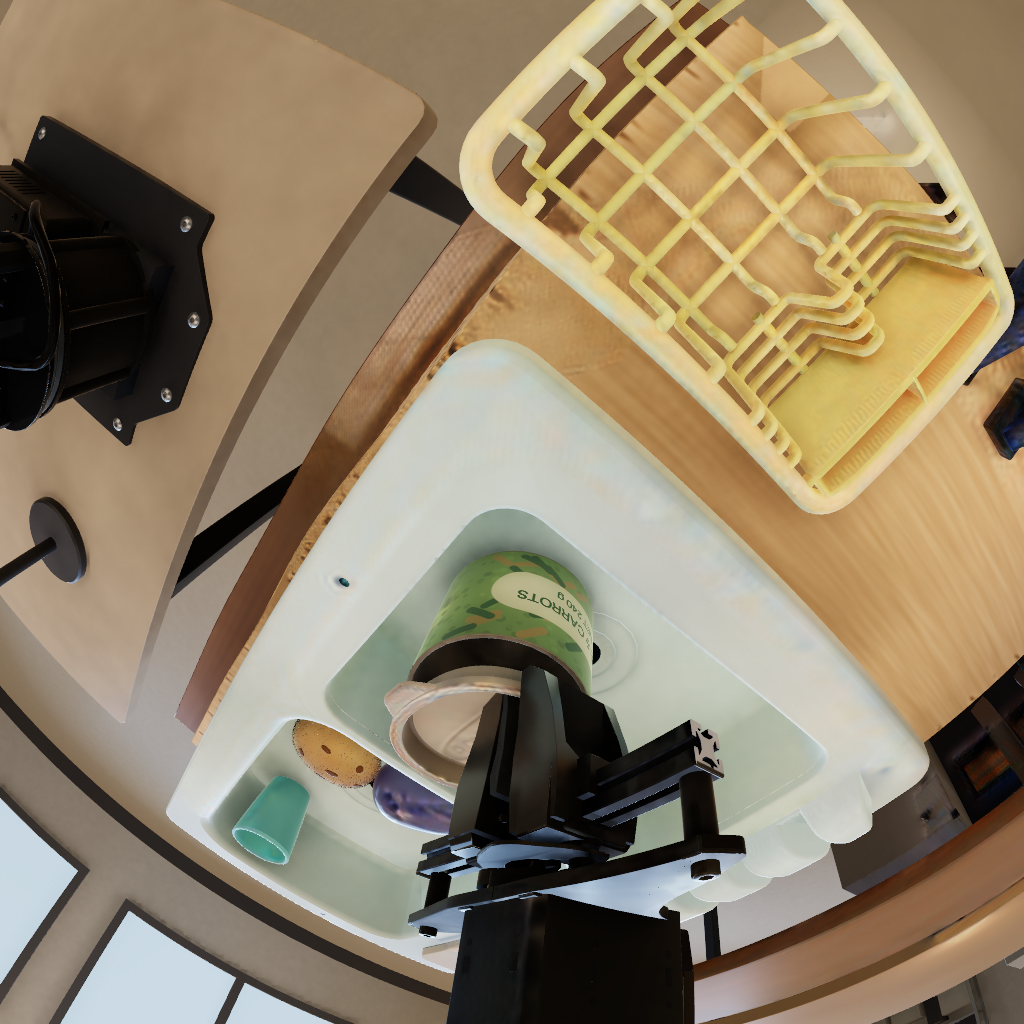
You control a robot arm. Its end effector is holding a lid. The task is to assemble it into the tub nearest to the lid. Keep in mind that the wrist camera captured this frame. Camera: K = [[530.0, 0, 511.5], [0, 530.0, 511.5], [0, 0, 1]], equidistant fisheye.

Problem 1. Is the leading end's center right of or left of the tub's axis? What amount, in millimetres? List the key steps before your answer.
Leading end at (491, 723), tub at (496, 708)
Gap along the axis ≈ 7.1 mm
Pushed straight in, it lands at (494, 708)
Its miss has a component of 1.4 px left
Scale that way ≈ 3.01 px/mm
Offset = 1.4 / 3.01 = 0.5 mm
Answer: 0.5 mm left

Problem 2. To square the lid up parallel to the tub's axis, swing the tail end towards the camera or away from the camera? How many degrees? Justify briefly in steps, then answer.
If it were straight, the lid would be seen about 47° from end-on
It's seen about 55° from end-on
Its tail end leans 55 - 47 = 8° away from the camera, so its leading end points towards the camera
Answer: 8° towards

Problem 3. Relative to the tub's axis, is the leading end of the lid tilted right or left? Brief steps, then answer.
Leading end at (491, 723)
10 mm back along its center line: (487, 748)
If it were straight, that would be at (485, 745)
The difference has a component of 3.2 px right
At about 3.23 px/mm, that's 3.2 / 3.23 = 1.0 mm
Its tail end leans asin(1.0 / 10) = 6° that way, so its leading end points left
Answer: Left

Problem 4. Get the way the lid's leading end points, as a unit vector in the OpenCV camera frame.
[0.07, -0.52, 0.85]

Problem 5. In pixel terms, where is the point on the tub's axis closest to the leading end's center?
(492, 723)
